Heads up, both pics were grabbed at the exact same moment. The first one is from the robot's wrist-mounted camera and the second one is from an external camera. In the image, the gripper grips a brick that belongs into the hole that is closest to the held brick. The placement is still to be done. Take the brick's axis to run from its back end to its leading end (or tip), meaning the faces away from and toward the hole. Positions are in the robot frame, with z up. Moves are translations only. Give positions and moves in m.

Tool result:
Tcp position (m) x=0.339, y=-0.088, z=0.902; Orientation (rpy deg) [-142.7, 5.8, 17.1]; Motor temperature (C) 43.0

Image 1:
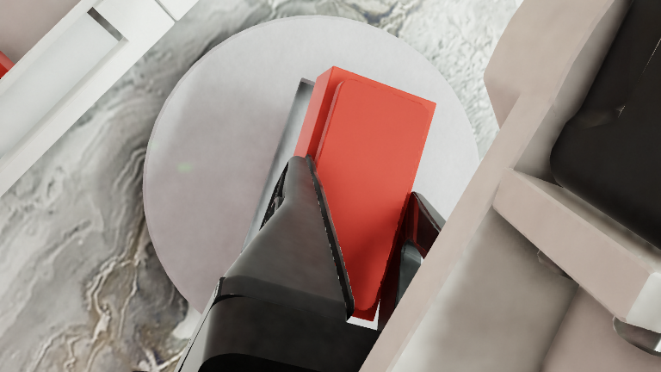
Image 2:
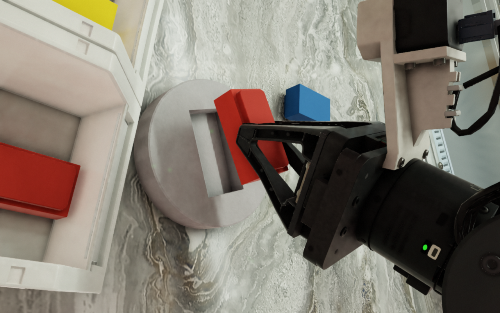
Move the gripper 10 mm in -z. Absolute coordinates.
x=0.339, y=-0.088, z=0.892

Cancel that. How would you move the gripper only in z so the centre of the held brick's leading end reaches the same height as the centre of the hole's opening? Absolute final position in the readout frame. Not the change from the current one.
x=0.339, y=-0.088, z=0.871
